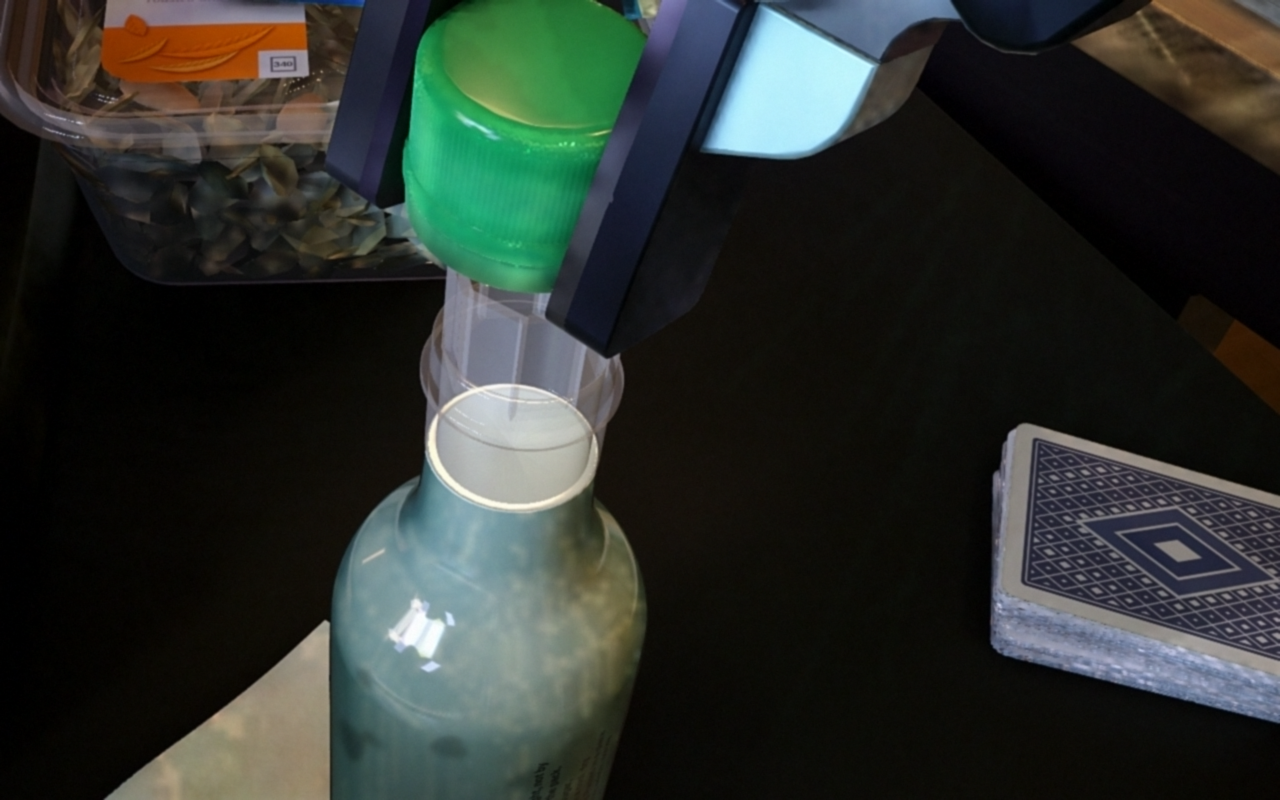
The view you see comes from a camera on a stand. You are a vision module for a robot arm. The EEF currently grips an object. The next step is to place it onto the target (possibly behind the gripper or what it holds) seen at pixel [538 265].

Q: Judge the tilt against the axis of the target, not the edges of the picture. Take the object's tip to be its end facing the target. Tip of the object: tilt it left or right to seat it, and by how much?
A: Right by 1.8°
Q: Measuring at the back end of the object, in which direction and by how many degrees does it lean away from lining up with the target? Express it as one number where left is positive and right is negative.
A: -1.8°
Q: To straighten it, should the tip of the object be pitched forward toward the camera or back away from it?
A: The tip should be pitched forward toward the camera.
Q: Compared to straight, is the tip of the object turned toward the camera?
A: No
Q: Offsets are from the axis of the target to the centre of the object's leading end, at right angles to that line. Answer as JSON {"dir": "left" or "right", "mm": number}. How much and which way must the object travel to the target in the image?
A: {"dir": "right", "mm": 2.3}
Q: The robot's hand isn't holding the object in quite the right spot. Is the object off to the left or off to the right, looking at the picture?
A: It's off to the left.
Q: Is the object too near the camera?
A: Yes
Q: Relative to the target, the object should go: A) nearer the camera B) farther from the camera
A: B
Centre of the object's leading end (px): (524, 208)
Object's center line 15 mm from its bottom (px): (542, 97)
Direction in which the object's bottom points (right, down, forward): [-0.18, 0.63, 0.76]
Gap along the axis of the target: 13.7 mm
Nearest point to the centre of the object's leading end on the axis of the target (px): (551, 170)
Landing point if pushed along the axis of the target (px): (513, 304)
